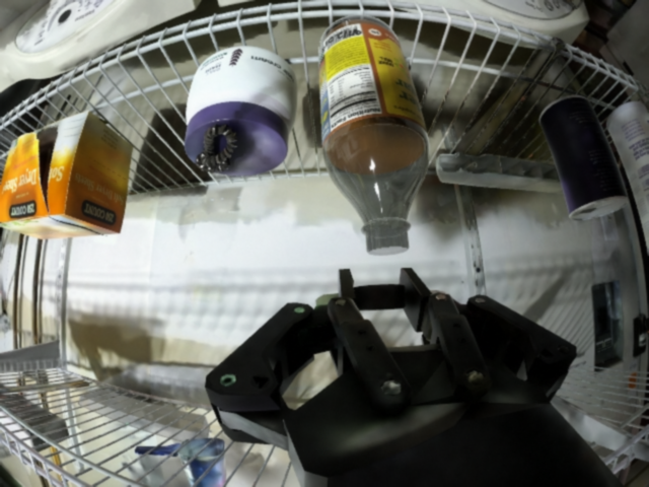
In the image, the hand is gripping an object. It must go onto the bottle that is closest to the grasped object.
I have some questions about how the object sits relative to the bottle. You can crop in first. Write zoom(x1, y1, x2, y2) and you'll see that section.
zoom(310, 210, 430, 330)
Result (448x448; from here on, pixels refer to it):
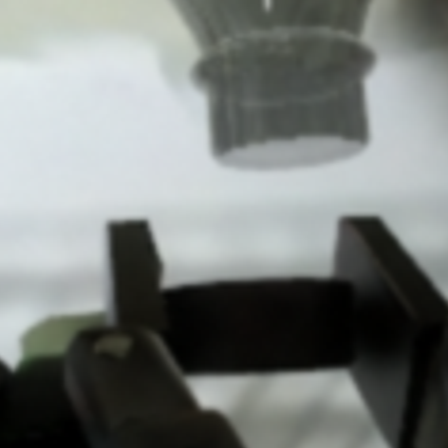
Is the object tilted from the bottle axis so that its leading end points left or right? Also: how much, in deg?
right, 1°
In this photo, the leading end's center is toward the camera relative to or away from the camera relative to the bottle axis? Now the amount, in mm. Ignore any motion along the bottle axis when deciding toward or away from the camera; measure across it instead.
Hard to tell from this view: somewhere between 6 mm toward and 7 mm away. A closer look or another angle would help.
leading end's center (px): (254,289)
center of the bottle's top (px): (290,156)
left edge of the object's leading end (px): (155,293)
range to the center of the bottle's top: 16.4 cm
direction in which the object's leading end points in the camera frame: [-0.01, -0.97, 0.25]
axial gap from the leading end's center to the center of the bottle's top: 20 mm
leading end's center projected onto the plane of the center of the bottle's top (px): (247,161)
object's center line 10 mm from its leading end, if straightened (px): (257,354)
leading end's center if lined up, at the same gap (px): (298,285)
